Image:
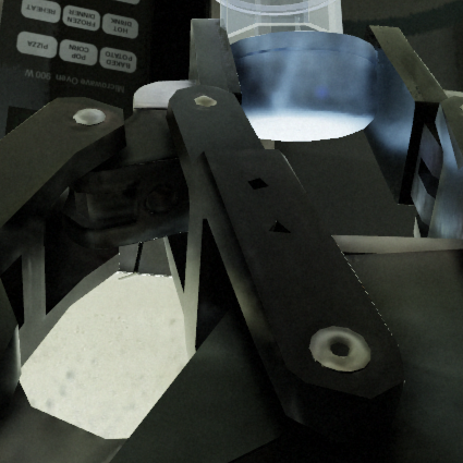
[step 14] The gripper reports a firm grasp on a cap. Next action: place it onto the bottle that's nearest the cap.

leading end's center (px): (296, 53)
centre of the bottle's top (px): (280, 46)
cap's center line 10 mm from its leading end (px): (297, 99)
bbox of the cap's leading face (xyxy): [220, 28, 374, 75]
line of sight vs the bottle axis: 68°
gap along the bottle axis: 0.2 cm
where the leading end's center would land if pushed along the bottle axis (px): (295, 47)
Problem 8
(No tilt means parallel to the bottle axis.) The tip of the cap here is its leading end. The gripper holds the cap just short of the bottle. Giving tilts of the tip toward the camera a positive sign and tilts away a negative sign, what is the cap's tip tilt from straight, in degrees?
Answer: +3°
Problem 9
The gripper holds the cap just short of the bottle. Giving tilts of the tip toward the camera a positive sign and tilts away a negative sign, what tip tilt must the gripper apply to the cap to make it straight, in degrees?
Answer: -3°
